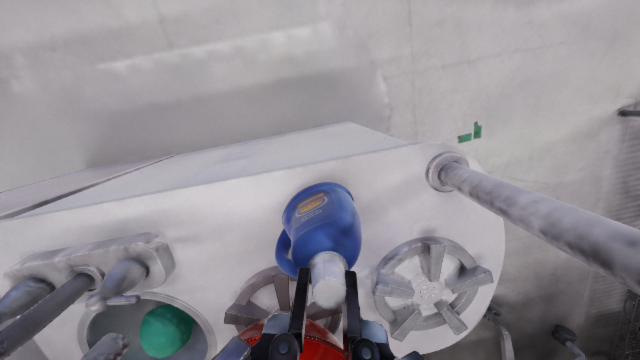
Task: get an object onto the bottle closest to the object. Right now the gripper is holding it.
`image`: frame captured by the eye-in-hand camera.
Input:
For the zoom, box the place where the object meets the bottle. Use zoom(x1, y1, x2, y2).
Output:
zoom(270, 220, 370, 320)
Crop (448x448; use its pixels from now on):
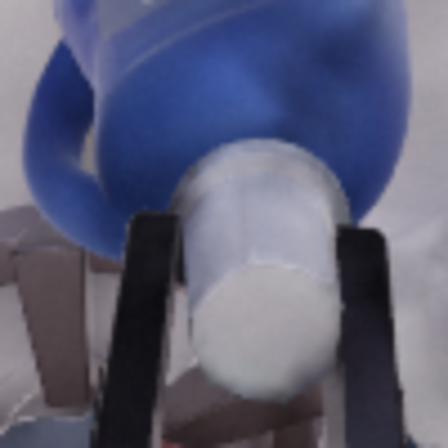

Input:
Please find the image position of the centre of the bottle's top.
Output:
x=257, y=206

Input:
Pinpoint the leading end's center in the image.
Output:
x=258, y=221

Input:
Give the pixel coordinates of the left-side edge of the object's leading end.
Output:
x=167, y=233

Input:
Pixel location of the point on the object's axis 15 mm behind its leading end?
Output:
x=264, y=288

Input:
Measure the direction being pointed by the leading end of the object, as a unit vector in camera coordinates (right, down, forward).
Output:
[-0.02, -0.19, 0.98]

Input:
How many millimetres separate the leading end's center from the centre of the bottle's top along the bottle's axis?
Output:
2.8 mm

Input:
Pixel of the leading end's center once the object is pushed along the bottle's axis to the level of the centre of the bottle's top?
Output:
x=256, y=208

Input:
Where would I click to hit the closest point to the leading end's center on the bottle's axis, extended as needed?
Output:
x=259, y=219

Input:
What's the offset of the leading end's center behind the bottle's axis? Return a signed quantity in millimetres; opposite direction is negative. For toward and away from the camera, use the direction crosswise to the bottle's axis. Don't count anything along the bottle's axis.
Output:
0.3

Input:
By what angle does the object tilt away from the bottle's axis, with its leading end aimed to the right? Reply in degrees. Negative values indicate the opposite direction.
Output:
1

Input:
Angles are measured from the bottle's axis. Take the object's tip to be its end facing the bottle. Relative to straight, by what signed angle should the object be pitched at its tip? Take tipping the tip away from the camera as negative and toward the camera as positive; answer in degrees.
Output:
+6°
